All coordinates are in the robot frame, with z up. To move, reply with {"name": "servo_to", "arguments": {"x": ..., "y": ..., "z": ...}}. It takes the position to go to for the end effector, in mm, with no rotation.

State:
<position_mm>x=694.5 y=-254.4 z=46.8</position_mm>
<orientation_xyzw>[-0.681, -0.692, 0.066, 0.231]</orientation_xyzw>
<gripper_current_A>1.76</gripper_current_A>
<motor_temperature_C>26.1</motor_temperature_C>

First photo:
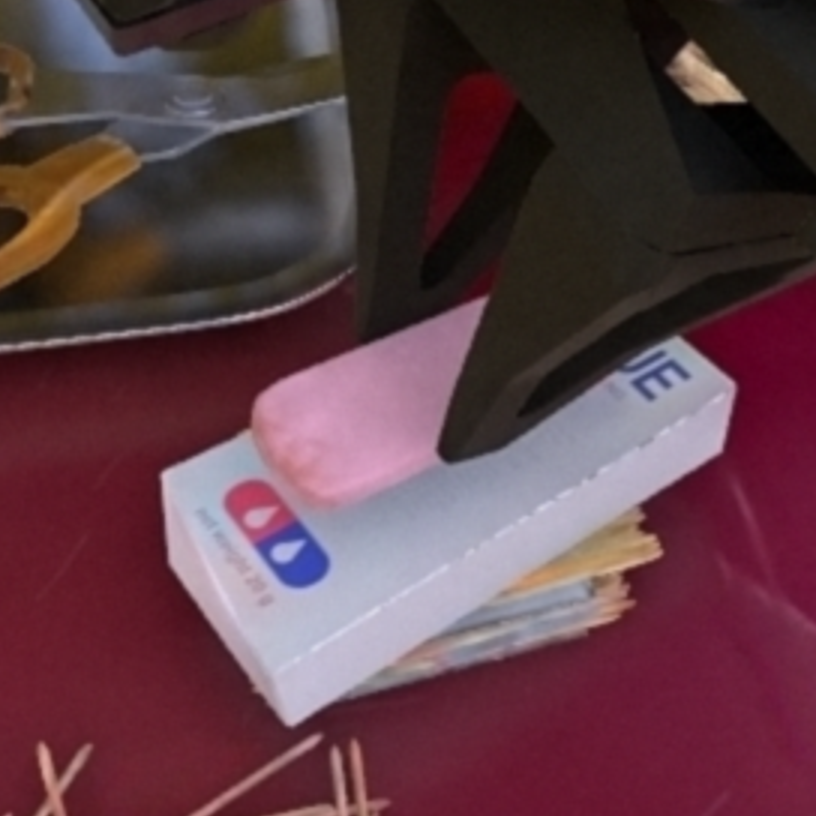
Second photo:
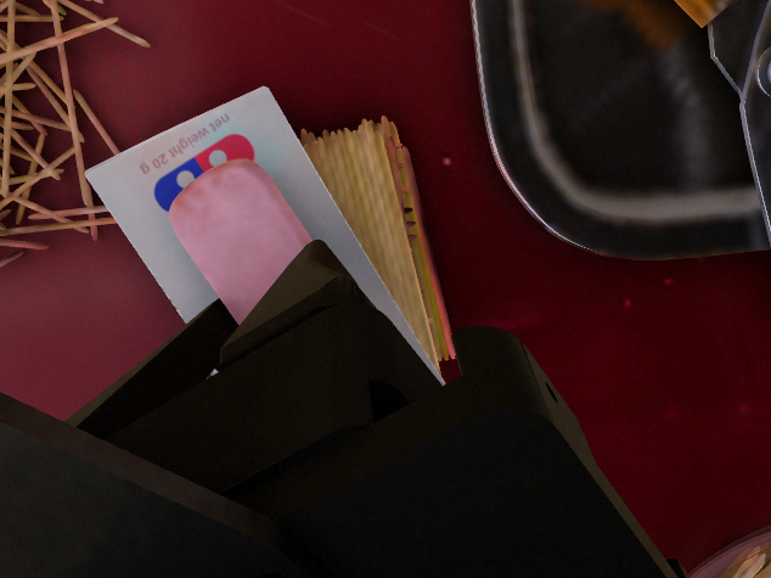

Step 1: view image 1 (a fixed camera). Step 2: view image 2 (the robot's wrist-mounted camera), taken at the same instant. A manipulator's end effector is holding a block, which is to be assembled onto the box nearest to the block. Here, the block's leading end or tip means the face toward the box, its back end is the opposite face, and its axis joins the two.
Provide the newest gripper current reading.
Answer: 1.76 A
